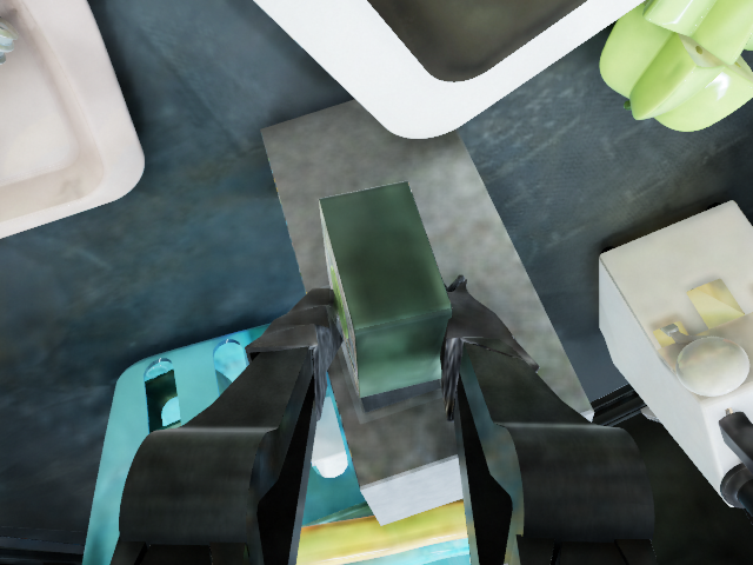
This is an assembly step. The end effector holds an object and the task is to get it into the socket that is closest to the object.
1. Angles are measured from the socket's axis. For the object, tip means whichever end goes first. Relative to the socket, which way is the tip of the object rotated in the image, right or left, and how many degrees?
Left, 7.3 degrees

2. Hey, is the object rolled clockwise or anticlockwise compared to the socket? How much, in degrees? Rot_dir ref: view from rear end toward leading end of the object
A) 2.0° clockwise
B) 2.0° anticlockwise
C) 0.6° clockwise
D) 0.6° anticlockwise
A

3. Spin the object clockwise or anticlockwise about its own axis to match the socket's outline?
Anticlockwise

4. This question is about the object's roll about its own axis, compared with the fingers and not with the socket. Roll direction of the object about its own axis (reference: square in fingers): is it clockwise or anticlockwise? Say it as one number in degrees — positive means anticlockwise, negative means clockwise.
15.1
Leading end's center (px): (382,327)
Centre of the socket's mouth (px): (383,337)
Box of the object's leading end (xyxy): [328, 262, 441, 400]
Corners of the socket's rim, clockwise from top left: (326,293), (403,268), (447,385), (361,414)
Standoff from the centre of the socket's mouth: 5 mm
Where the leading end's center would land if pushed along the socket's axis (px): (385,336)
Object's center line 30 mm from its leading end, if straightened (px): (365,268)
